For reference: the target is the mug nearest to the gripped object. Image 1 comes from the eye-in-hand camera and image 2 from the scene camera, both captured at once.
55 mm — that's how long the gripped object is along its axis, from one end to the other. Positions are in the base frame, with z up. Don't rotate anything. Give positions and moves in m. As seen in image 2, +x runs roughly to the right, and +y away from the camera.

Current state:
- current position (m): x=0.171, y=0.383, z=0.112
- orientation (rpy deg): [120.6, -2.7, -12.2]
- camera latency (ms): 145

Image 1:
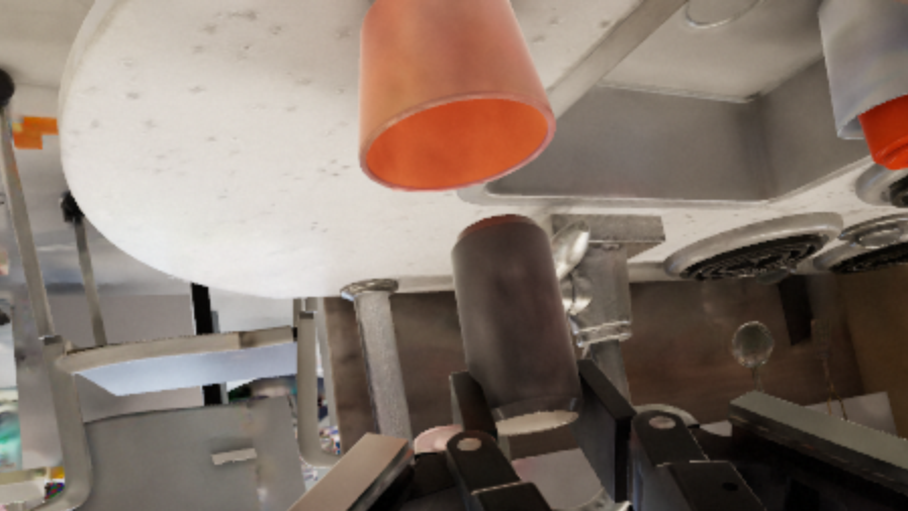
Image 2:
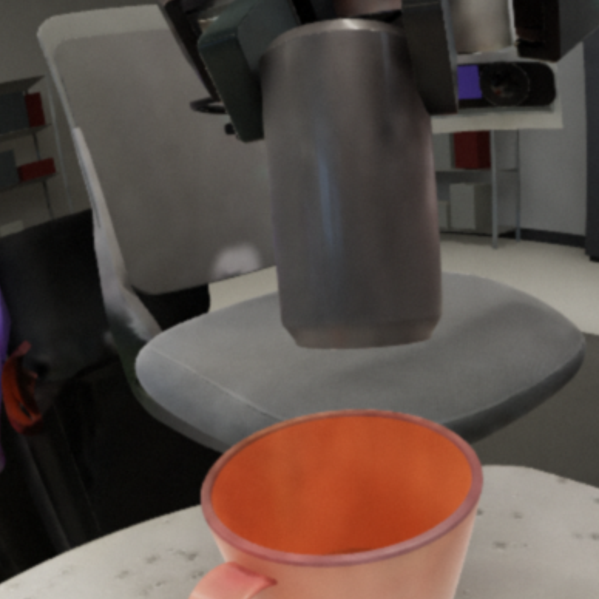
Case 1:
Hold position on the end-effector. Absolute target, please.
x=0.171, y=0.383, z=0.112
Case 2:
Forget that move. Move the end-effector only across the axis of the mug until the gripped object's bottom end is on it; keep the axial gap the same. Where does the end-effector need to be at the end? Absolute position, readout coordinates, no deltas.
x=0.164, y=0.384, z=0.112
